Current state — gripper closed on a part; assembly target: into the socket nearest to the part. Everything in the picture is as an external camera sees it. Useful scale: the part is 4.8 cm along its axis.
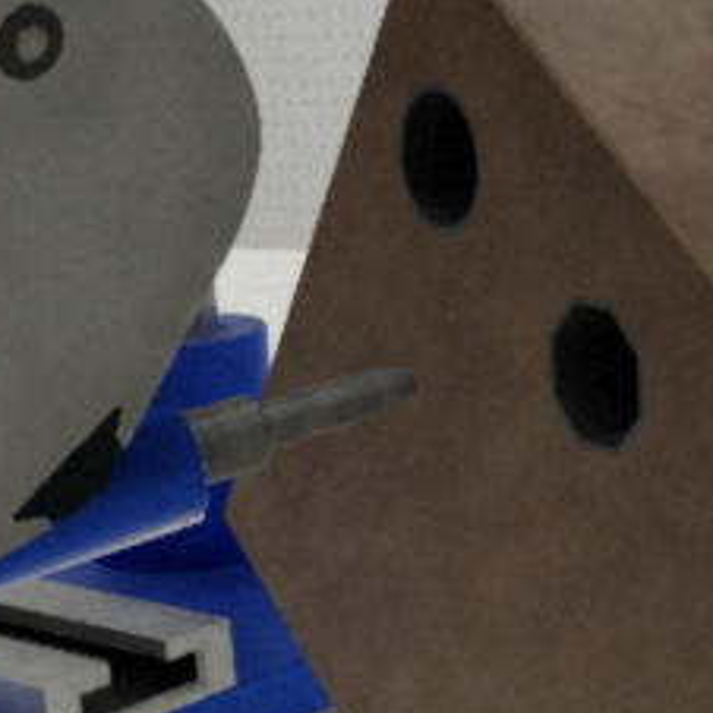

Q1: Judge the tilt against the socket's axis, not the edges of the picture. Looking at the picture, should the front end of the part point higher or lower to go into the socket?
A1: lower
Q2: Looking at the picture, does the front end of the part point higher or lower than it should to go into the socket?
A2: higher
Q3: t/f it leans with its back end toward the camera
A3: false
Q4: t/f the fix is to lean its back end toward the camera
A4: true
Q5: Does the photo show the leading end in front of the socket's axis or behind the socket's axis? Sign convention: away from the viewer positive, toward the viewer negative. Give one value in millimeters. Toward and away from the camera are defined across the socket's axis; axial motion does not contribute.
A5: 7.6
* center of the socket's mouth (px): [595, 376]
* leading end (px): [409, 379]
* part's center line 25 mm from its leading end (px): [148, 464]
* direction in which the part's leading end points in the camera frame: [0.87, -0.31, 0.40]
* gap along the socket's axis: 14.3 mm
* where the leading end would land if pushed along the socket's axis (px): [541, 353]
